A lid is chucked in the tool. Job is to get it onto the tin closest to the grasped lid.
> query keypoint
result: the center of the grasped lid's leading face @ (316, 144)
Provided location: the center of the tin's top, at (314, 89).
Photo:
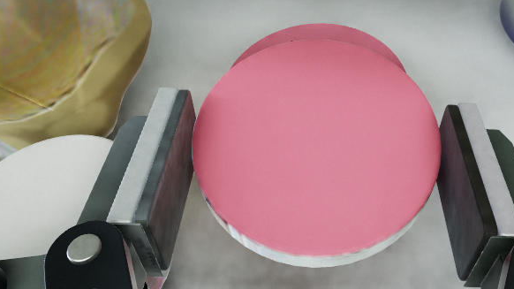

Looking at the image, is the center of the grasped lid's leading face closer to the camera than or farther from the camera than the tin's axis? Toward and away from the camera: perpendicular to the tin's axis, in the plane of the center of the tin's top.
Closer
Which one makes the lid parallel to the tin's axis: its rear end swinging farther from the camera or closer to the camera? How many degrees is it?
Farther, 2°
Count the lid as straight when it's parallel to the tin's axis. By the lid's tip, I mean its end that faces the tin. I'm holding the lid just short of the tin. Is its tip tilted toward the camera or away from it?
Away from the camera.
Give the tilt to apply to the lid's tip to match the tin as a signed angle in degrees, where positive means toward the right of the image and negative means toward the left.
+5°
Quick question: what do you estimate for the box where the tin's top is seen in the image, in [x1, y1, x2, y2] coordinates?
[219, 22, 410, 176]
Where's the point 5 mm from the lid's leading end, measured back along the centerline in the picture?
(317, 135)
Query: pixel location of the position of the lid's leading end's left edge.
(196, 155)
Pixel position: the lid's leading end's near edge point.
(332, 266)
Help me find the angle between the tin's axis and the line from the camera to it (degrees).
38°
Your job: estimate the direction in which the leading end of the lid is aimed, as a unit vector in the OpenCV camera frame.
[-0.02, 0.58, 0.81]
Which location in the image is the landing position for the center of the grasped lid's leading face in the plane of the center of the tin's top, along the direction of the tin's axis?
(320, 167)
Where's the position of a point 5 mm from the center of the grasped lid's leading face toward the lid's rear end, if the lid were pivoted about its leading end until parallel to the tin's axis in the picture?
(315, 134)
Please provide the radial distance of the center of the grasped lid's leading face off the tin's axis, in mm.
30 mm
